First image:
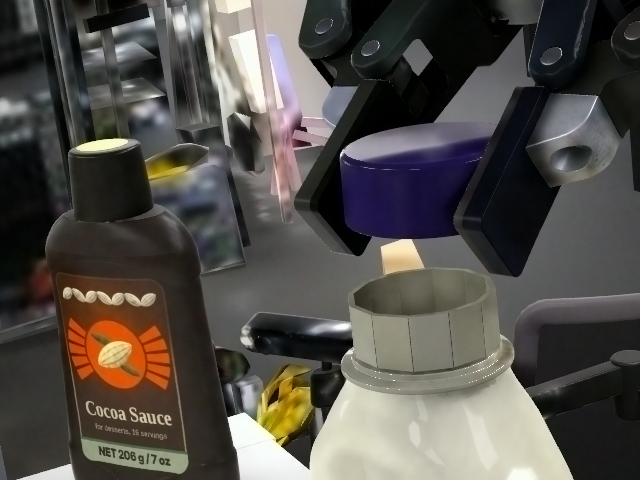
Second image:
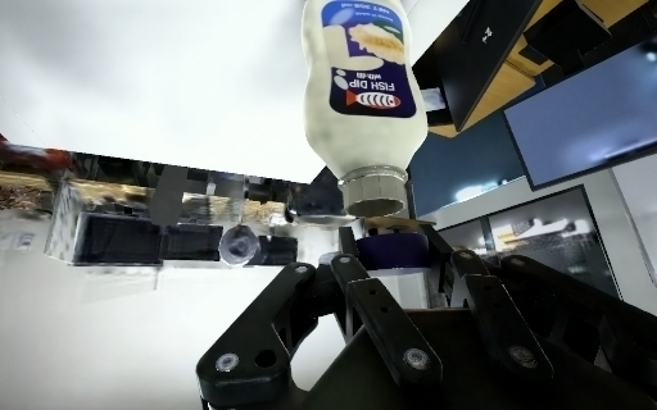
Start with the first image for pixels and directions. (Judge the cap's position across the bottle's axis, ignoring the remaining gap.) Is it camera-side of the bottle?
Yes.
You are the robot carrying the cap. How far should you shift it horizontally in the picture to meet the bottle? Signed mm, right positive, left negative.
-4.8 mm
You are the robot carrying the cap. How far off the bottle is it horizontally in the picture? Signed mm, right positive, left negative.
+4.8 mm
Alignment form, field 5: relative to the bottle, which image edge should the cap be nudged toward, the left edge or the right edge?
Left edge
